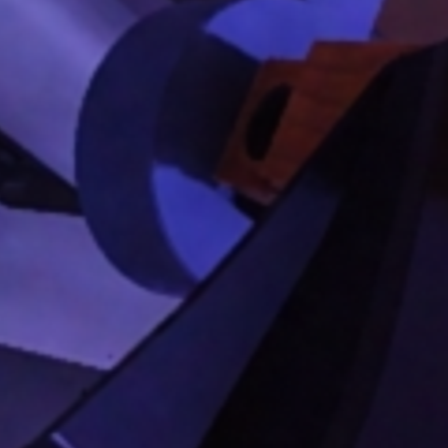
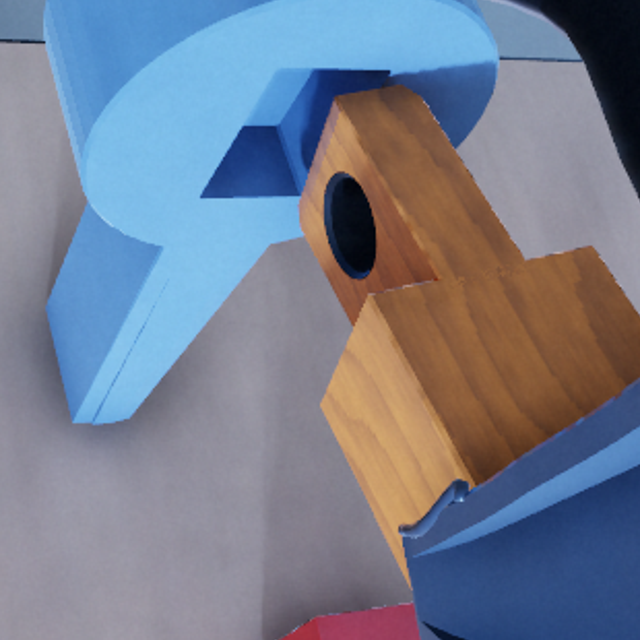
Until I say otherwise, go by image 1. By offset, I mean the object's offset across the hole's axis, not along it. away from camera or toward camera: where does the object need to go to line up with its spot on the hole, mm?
away from camera, 5.9 mm
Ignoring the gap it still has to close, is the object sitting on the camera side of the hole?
Yes
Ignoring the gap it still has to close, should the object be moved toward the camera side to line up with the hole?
No
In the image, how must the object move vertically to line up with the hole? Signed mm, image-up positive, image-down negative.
-2.5 mm
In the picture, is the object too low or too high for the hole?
It's too high in the picture.
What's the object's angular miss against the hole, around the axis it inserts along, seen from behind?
9.0 degrees counterclockwise
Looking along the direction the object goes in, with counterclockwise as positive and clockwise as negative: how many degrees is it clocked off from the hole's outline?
9.0°
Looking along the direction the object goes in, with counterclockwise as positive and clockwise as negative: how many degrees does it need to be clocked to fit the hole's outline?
-9.0°
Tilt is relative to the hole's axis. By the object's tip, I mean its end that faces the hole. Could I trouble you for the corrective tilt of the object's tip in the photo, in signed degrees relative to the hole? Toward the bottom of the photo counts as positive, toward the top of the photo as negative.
+4.4°
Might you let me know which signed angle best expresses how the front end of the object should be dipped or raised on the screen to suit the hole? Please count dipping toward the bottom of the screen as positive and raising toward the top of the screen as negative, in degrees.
+4.4°
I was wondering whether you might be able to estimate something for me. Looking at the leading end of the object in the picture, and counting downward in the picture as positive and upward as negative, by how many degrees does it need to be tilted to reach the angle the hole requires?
+4.4°
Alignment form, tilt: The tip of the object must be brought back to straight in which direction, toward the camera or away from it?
The tip must be brought back 7.2° toward the camera.
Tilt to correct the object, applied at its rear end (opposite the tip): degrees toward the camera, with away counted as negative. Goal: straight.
-7.2°
